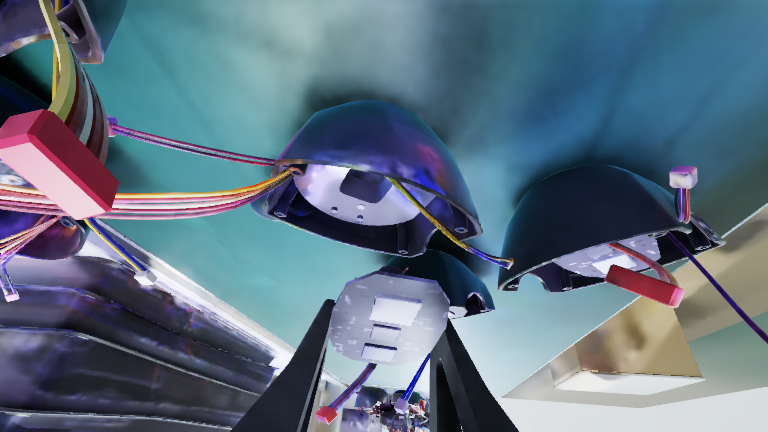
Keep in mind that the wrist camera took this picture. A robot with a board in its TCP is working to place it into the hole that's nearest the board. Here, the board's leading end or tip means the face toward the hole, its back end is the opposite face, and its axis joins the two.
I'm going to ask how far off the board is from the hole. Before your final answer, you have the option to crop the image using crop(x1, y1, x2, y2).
crop(260, 120, 540, 400)
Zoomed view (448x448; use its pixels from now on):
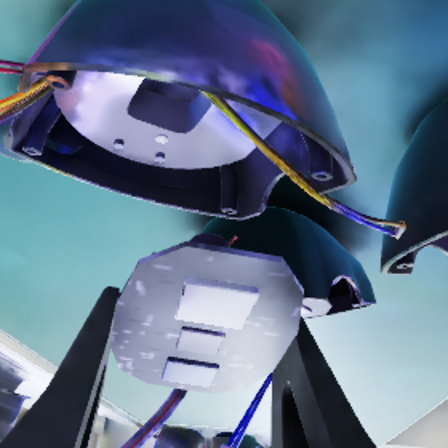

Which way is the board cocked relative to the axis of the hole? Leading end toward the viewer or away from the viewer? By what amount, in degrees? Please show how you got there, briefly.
If it were straight, the board would be seen about 65° from end-on
It's seen about 53° from end-on
Its back end leans 65 - 53 = 12° toward the viewer, so its leading end points away from the viewer
So: 12° away

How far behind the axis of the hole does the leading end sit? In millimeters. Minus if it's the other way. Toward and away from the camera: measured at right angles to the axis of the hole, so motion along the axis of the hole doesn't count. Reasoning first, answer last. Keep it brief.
Leading end at (208, 244), hole at (168, 106)
Gap along the axis ≈ 36.0 mm
Pushed straight in, it lands at (216, 135)
Its miss has a component of 23.3 px away from the viewer
Scale that way ≈ 2.09 px/mm
Offset = 23.3 / 2.09 = 11.1 mm
So: +11.1

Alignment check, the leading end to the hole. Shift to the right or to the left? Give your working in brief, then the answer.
Leading end at (208, 244), hole at (168, 106)
Gap along the axis ≈ 36.0 mm
Pushed straight in, it lands at (216, 135)
Its miss has a component of 50.9 px to the right
Scale that way ≈ 3.4 px/mm
Offset = 50.9 / 3.4 = 15.0 mm
So: Left

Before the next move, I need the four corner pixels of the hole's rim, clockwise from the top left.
(147, 71), (218, 97), (187, 136), (122, 114)

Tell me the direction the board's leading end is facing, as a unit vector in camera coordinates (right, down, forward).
[0.07, -0.69, 0.72]

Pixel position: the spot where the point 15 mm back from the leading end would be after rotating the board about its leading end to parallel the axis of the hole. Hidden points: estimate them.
(204, 300)
